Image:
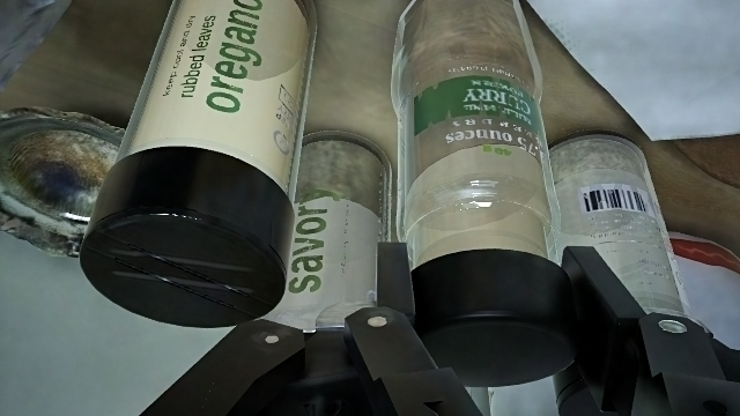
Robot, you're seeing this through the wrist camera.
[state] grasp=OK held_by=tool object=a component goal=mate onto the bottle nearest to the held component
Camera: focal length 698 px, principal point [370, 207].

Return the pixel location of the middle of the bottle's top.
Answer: [481, 276]

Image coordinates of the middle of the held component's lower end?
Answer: [483, 291]

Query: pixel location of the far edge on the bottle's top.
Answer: [485, 315]

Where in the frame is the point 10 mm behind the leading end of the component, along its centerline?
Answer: [486, 330]

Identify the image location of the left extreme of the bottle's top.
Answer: [405, 281]

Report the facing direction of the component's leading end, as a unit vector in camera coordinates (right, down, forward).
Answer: [0.03, -0.82, 0.57]

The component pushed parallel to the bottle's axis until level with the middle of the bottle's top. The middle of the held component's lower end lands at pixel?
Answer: [482, 276]

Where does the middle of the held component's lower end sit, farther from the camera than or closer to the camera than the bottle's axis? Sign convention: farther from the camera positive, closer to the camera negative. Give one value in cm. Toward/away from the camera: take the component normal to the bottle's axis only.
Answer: 0.02

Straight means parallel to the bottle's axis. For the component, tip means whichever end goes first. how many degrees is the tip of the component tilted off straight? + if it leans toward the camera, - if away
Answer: +4.8°

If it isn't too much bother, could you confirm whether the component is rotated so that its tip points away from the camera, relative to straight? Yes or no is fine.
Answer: No
